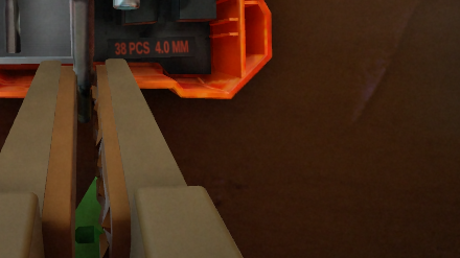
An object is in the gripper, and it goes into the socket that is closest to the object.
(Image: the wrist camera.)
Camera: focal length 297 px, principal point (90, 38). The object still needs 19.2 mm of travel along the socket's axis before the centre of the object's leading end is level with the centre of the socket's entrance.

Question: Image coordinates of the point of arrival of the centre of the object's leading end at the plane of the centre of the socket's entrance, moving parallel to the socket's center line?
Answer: (87, 209)
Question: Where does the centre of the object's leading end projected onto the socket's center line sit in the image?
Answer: (82, 130)
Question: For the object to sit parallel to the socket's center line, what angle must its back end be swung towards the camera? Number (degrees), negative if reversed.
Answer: -26.0
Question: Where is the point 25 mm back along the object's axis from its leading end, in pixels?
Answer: (82, 10)
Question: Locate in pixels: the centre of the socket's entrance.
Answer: (86, 234)
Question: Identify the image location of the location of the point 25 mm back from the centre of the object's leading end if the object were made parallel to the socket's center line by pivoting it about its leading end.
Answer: (79, 6)
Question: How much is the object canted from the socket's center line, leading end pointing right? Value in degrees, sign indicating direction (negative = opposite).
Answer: -0.7
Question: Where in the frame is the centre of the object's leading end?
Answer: (84, 120)
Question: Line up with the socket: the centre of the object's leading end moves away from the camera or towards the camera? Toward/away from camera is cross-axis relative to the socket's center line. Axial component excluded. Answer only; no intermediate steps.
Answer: Towards
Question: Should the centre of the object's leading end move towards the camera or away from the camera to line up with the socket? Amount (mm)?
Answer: Towards, 8.5 mm
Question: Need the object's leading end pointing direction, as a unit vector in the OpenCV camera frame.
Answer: [0.01, 0.92, 0.40]
